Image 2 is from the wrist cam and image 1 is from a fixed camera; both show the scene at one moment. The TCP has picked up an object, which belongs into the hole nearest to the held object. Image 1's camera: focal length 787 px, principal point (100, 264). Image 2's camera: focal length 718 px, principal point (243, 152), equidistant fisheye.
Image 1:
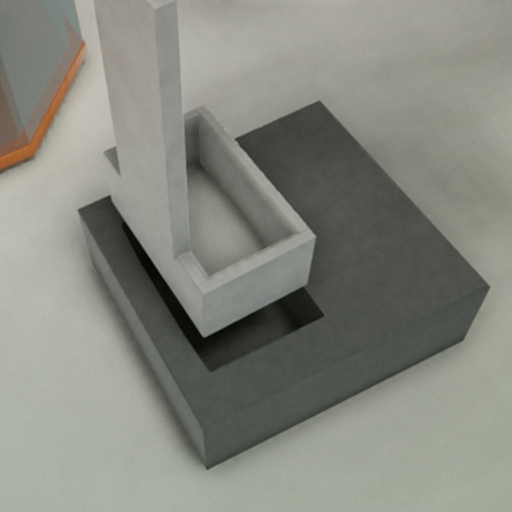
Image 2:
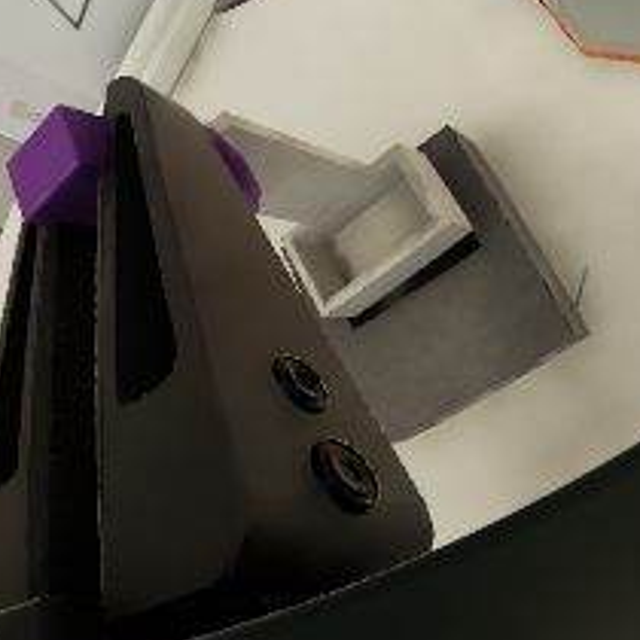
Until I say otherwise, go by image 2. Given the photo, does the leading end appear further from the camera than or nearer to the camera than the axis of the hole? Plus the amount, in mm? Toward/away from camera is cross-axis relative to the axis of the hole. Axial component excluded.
Nearer, 1.7 mm
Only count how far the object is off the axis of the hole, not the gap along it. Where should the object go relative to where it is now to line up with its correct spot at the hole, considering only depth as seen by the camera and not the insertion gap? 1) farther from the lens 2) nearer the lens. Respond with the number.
1
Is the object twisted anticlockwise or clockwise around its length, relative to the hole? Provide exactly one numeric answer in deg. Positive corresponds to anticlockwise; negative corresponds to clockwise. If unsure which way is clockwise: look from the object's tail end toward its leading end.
2
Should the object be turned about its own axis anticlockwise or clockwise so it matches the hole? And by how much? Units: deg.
Clockwise, 2°
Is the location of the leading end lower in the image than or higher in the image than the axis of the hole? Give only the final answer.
Higher
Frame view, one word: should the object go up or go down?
down
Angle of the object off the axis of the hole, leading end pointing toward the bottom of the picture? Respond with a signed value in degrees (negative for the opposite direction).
-1
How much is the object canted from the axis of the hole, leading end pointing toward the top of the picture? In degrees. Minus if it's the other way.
1
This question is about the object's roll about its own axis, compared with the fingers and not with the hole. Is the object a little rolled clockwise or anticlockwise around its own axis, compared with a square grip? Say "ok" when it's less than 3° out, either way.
ok
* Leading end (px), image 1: (204, 240)
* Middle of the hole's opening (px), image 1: (215, 267)
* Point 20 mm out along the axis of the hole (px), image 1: (213, 209)
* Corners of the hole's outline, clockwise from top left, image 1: (118, 225), (222, 177), (325, 316), (207, 373)
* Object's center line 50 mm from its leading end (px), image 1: (200, 50)
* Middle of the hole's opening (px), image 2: (392, 248)
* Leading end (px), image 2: (389, 237)
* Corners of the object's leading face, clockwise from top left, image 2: (313, 243), (424, 153), (474, 229), (354, 317)
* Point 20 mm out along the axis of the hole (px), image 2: (356, 240)
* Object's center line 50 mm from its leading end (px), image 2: (277, 214)
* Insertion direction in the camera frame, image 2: [0.59, 0.21, 0.78]
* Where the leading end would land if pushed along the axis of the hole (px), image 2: (400, 239)
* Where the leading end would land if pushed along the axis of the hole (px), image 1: (205, 258)
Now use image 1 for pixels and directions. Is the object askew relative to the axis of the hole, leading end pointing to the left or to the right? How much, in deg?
Left, 1°
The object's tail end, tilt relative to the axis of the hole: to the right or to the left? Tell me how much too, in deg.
Right, 1°
